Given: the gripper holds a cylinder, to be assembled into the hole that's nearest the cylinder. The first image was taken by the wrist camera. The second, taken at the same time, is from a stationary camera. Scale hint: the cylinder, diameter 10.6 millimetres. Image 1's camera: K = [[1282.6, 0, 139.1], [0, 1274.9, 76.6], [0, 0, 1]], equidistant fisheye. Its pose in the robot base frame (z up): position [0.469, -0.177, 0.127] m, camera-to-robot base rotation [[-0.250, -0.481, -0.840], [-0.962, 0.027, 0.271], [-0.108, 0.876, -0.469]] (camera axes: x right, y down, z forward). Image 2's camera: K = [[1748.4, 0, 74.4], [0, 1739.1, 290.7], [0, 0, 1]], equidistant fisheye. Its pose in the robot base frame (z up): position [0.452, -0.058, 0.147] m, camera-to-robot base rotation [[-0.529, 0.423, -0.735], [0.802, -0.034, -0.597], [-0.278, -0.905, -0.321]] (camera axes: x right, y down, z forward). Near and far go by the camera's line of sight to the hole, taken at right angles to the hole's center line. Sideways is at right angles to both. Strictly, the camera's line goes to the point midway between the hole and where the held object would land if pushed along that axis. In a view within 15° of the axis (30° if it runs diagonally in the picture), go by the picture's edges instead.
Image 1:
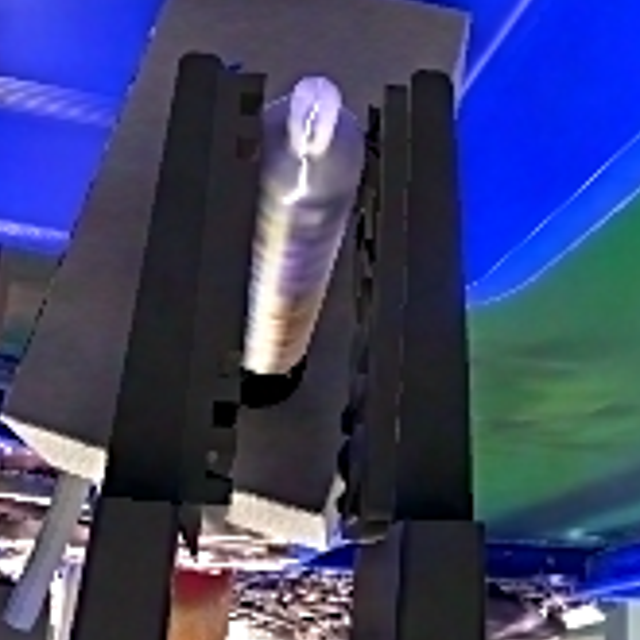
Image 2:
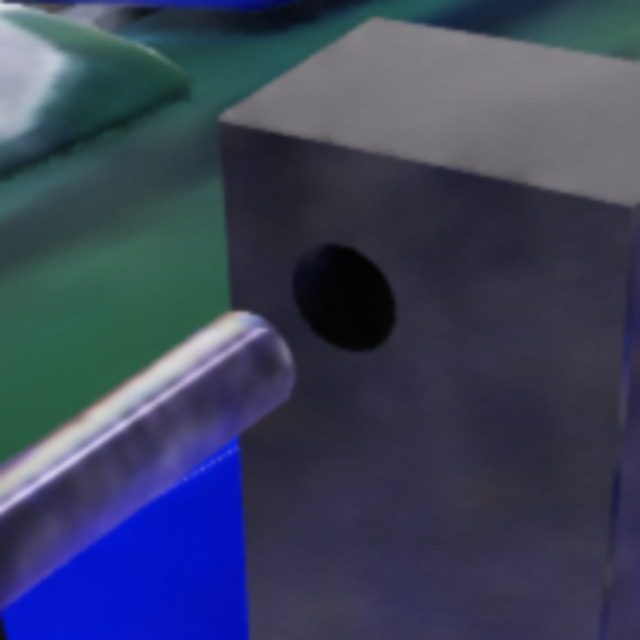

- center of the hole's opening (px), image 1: (258,362)
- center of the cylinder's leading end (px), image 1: (267,334)
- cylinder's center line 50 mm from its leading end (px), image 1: (301,169)
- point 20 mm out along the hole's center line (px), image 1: (247,318)
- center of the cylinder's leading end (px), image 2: (256,356)
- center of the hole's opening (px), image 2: (343,298)
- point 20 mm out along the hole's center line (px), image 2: (241,385)
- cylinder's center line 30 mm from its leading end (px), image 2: (47,505)
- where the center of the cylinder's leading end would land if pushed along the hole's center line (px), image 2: (327,296)
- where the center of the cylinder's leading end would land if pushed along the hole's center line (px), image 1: (273,365)

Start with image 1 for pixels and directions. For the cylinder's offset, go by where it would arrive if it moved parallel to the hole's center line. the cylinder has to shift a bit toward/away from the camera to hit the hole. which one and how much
away, 0.8 mm

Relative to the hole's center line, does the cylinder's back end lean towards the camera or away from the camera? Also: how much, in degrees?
towards, 1.4 degrees

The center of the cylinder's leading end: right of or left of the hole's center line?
right
